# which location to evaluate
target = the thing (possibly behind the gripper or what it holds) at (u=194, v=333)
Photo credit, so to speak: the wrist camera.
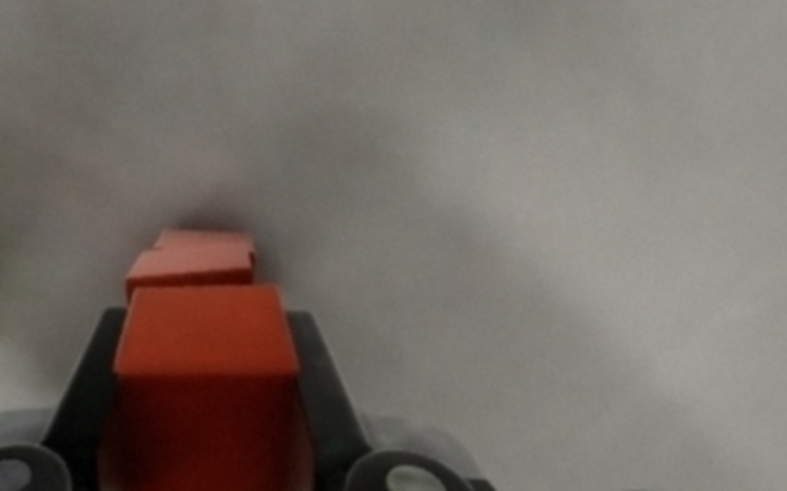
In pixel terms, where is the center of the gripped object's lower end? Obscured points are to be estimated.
(207, 345)
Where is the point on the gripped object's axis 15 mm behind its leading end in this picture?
(207, 397)
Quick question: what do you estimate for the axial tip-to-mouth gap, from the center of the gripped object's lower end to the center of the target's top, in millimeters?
7.1
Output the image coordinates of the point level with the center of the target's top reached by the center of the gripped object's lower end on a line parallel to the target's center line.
(208, 330)
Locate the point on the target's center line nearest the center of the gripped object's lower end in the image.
(192, 347)
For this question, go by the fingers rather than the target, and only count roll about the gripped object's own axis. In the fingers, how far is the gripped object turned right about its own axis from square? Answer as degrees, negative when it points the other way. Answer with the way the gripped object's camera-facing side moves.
-2
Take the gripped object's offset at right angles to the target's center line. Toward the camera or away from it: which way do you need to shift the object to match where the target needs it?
Away
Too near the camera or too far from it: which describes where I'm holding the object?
Too near the camera.
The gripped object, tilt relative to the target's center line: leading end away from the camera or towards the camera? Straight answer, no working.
Towards
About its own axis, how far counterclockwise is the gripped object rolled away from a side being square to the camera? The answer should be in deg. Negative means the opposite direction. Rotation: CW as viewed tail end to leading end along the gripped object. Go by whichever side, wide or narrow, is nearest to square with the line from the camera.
2
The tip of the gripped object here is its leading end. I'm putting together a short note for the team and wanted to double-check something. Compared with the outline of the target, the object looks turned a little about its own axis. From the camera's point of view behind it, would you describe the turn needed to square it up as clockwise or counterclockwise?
Counterclockwise
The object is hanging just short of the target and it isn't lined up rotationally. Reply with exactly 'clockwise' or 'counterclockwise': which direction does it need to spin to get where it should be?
counterclockwise
